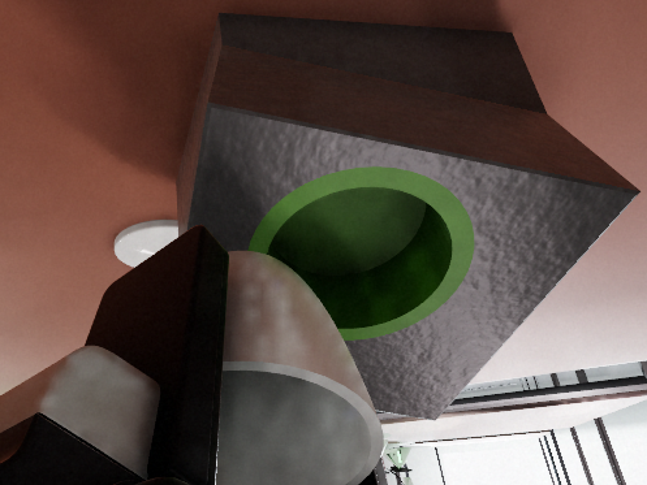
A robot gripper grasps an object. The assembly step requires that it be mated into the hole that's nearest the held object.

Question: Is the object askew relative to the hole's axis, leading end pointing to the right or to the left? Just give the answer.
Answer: Left
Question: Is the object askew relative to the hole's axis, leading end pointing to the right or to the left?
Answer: Left
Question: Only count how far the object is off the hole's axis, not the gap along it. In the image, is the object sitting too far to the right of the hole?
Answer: No
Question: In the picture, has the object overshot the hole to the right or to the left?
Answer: It has overshot to the left.
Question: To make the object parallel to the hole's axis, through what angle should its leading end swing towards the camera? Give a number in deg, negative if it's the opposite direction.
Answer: 1
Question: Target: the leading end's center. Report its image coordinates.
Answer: (241, 300)
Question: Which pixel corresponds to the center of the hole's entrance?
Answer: (355, 266)
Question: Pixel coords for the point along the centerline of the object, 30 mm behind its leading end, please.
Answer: (241, 419)
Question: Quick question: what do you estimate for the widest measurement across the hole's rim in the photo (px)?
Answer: 189 px
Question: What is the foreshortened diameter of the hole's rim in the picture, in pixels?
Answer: 138 px
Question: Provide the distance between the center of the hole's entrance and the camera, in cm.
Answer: 11.3 cm
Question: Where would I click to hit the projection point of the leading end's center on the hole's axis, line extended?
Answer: (364, 303)
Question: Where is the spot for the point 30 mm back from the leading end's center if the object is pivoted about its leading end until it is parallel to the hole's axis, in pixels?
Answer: (234, 422)
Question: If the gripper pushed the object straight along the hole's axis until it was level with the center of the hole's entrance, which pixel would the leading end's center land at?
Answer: (243, 264)
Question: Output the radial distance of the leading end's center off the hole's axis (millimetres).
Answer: 26.1 mm
